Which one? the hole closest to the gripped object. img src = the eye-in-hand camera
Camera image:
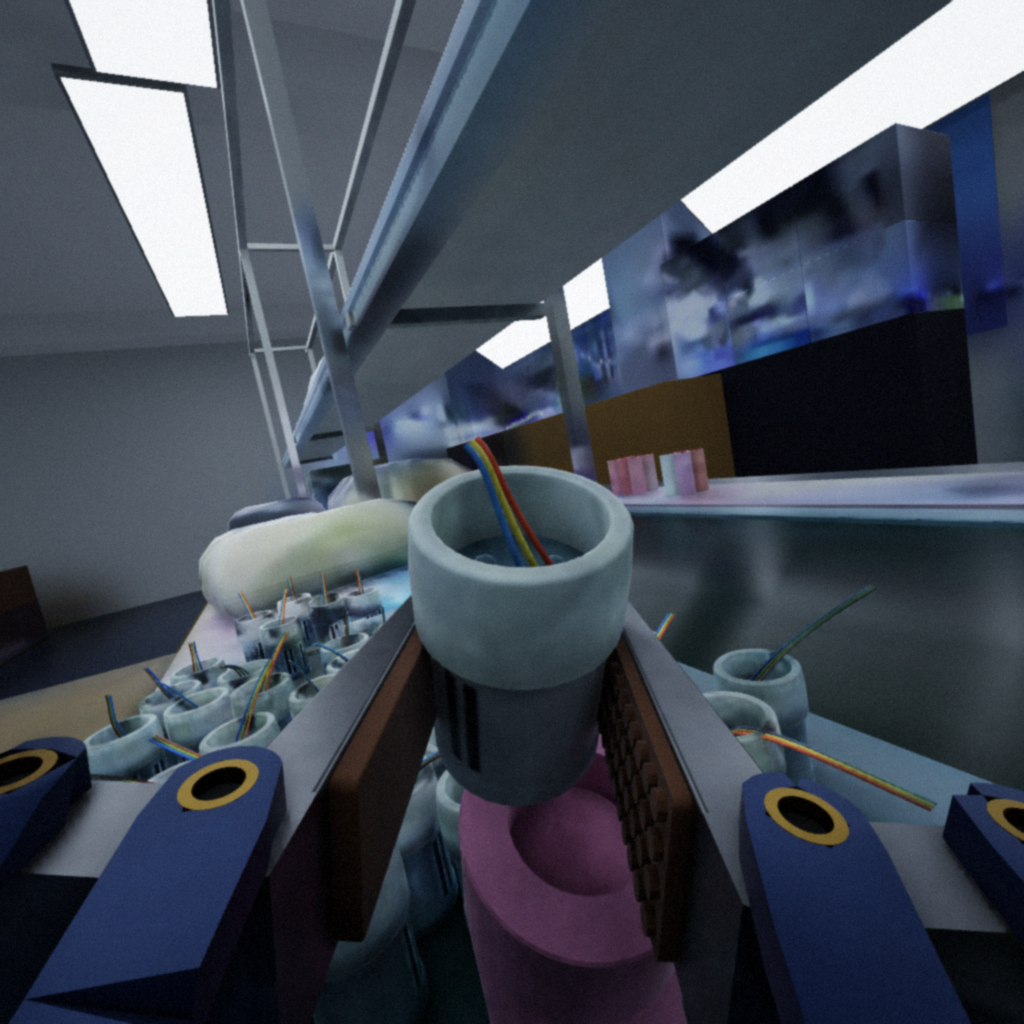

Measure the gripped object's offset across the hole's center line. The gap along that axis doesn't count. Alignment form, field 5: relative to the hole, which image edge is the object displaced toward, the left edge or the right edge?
Left edge
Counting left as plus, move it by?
-15.1 mm
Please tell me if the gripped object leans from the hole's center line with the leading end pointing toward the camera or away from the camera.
Away
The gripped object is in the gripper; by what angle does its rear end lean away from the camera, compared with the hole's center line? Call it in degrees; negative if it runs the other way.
-4
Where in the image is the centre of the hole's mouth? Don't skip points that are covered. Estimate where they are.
[579, 812]
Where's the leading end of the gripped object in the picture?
[516, 725]
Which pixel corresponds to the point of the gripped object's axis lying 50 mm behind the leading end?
[520, 524]
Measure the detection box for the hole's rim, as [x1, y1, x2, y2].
[507, 748, 654, 895]
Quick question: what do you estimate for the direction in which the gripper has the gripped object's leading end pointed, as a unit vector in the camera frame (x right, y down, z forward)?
[-0.01, 0.86, 0.51]
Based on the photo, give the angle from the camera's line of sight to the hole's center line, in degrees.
32°
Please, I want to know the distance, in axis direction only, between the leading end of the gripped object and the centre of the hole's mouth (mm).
30.1 mm
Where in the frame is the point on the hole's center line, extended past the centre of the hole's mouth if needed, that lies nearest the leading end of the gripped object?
[589, 725]
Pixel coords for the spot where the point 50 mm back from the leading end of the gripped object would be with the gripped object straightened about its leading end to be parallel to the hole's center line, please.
[519, 514]
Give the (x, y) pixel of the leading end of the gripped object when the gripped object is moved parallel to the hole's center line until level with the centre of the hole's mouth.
[515, 812]
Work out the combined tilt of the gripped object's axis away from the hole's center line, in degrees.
4°
